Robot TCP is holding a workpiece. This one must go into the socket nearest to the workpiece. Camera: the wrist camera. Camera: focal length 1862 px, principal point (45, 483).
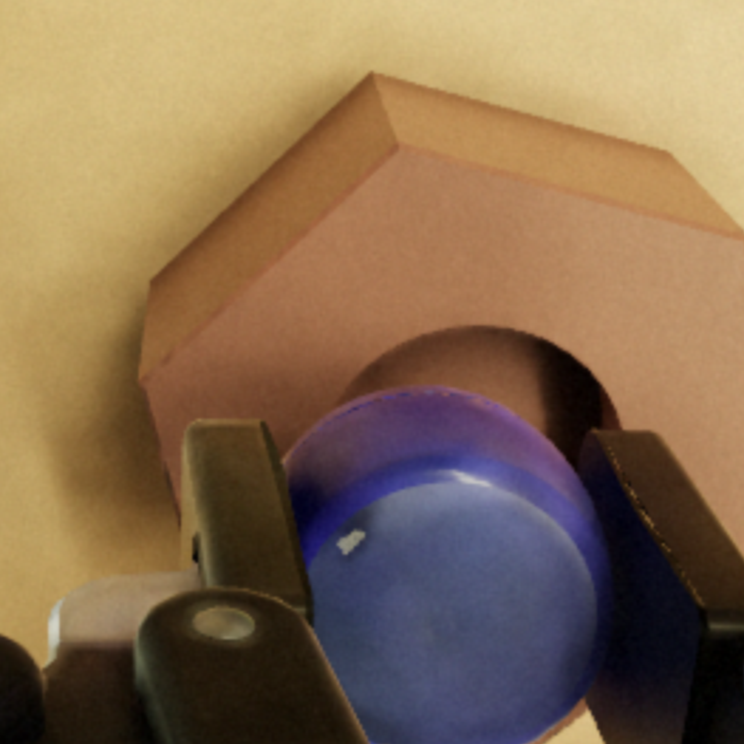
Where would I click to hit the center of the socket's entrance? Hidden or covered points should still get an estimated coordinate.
(468, 470)
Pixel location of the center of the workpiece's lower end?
(416, 533)
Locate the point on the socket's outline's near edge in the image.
(432, 331)
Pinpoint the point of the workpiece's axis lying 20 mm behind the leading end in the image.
(442, 615)
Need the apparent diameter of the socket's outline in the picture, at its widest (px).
313 px
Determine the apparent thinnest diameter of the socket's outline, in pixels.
278 px
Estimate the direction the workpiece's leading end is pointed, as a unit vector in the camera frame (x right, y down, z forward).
[0.08, -0.31, 0.95]
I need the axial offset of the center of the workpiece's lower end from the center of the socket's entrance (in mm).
21.0 mm
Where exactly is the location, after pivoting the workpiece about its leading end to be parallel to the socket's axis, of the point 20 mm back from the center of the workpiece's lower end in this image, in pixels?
(439, 634)
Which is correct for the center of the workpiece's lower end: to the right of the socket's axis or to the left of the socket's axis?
left
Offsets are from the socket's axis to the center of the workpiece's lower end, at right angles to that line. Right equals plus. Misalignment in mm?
-6.5 mm
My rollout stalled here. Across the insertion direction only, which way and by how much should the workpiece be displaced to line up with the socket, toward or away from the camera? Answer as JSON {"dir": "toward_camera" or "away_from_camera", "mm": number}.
{"dir": "away_from_camera", "mm": 4.5}
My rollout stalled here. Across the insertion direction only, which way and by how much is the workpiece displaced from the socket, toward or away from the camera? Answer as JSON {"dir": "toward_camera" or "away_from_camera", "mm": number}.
{"dir": "toward_camera", "mm": 4.5}
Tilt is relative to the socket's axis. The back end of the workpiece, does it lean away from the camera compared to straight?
No
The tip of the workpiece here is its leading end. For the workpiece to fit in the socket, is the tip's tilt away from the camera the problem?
Yes
